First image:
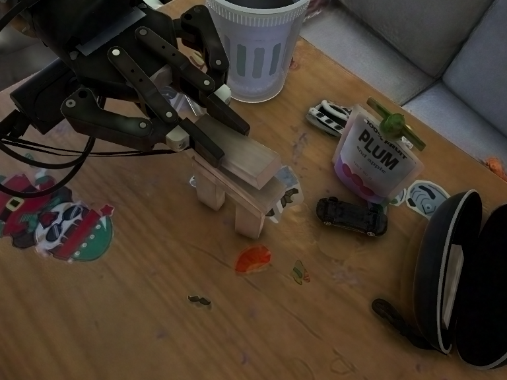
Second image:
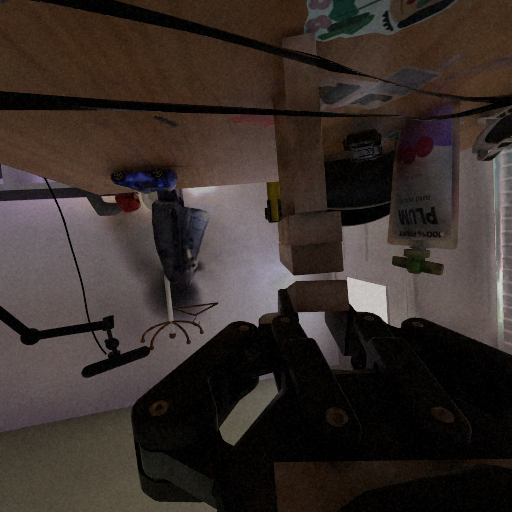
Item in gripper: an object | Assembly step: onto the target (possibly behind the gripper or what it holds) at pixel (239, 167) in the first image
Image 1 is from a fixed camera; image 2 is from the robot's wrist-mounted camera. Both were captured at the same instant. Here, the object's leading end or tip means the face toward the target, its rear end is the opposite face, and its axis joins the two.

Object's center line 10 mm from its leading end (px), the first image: (230, 146)
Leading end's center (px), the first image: (233, 155)
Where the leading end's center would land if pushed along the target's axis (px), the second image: (304, 267)

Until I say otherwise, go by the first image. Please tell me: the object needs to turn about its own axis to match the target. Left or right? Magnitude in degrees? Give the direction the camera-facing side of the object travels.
Right, 1.4 degrees
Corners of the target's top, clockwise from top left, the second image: (279, 261), (313, 258), (345, 272), (292, 276)
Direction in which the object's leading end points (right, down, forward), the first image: [0.18, 0.56, 0.81]
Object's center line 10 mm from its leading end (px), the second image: (307, 303)
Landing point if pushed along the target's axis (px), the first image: (232, 164)

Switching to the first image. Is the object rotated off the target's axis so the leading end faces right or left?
Right

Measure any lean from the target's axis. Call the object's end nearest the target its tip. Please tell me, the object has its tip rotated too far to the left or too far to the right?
Too far to the right.
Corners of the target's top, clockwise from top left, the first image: (192, 149), (214, 130), (288, 186), (267, 208)

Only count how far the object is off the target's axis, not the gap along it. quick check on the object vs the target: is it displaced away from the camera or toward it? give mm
away from the camera, 2.9 mm
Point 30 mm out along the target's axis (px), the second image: (308, 313)
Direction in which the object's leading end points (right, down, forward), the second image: [-0.03, -0.98, 0.20]
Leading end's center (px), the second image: (306, 287)

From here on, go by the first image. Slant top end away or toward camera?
toward

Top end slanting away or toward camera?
away
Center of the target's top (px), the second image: (305, 265)
